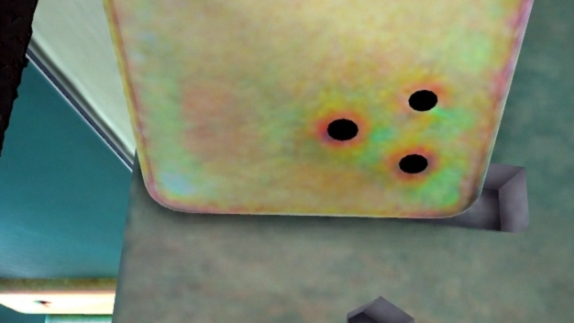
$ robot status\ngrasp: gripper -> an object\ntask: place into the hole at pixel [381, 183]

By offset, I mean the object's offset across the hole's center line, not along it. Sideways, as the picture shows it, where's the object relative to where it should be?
Too far left

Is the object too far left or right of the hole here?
left

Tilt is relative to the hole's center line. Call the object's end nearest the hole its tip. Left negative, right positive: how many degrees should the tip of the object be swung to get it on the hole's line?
-10.7°

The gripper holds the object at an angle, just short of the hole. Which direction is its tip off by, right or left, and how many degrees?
Right, 10.7 degrees

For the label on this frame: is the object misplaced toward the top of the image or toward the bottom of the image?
Bottom

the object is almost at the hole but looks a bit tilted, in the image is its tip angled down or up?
its tip is angled down.

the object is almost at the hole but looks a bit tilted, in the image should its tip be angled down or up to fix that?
its tip should be angled up.

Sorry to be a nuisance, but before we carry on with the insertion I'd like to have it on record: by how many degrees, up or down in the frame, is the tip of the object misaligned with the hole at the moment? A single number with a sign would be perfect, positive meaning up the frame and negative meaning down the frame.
-18.8°
